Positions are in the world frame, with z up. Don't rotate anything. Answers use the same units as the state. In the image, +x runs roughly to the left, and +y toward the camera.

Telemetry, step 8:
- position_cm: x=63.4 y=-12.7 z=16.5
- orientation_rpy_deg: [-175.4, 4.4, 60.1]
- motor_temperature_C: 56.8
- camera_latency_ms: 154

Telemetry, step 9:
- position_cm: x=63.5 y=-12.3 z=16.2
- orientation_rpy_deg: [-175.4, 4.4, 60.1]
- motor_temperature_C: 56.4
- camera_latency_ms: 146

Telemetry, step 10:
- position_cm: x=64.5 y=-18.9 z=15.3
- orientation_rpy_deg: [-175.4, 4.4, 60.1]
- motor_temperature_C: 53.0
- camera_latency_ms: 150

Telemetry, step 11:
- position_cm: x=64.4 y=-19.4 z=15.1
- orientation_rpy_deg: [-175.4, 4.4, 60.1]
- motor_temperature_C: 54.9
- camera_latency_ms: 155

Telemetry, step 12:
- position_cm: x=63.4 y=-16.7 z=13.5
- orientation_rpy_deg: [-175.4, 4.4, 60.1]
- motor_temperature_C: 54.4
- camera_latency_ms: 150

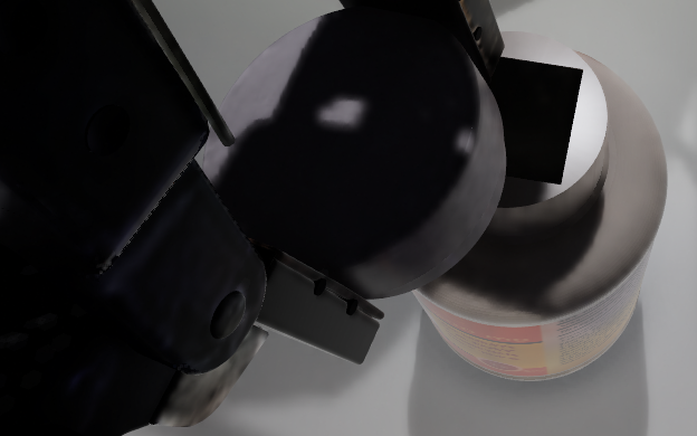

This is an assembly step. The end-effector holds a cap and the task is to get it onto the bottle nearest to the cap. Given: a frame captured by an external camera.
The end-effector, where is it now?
x=63.4 y=-16.7 z=13.5
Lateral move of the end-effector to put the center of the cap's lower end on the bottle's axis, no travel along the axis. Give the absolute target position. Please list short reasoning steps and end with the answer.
Now at x=63.4 y=-16.7 z=13.5
Move by x=-1.9 y=-1.1 z=0.0
x: 63.4 - 1.9 = 61.5
y: -16.7 - 1.1 = -17.8
z: 13.5 + 0.0 = 13.5
Final answer: x=61.5 y=-17.8 z=13.5
